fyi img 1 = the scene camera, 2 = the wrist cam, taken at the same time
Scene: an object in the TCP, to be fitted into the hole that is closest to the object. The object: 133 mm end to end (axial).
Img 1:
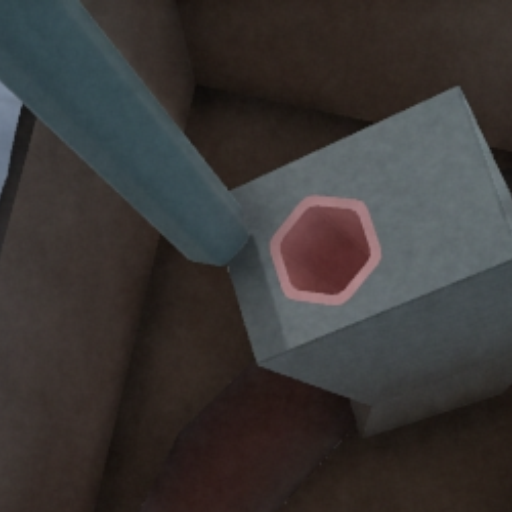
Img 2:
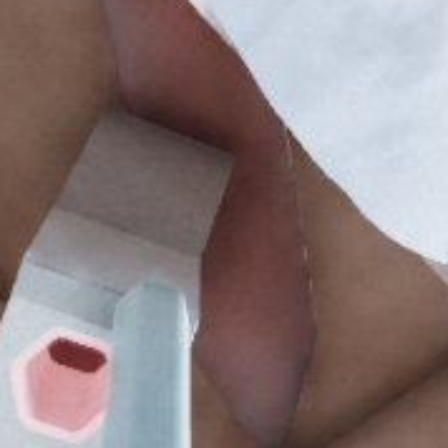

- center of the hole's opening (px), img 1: (324, 249)
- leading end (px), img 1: (215, 233)
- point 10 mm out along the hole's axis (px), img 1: (292, 225)
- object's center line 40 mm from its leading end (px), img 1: (36, 37)
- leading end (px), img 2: (152, 314)
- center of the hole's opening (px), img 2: (67, 385)
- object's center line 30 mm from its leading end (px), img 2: (147, 410)
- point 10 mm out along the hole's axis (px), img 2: (61, 404)
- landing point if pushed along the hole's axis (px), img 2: (152, 311)
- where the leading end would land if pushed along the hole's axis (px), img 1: (223, 238)
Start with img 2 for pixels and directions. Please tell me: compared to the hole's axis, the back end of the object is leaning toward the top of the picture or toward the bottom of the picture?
down
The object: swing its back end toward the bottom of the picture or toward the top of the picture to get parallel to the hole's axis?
up
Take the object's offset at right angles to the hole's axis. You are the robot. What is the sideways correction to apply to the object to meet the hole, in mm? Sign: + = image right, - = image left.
-10.0 mm
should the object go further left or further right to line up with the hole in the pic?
further left
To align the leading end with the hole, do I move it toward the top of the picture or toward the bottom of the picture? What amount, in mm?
down, 8.6 mm
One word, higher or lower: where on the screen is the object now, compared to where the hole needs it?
higher
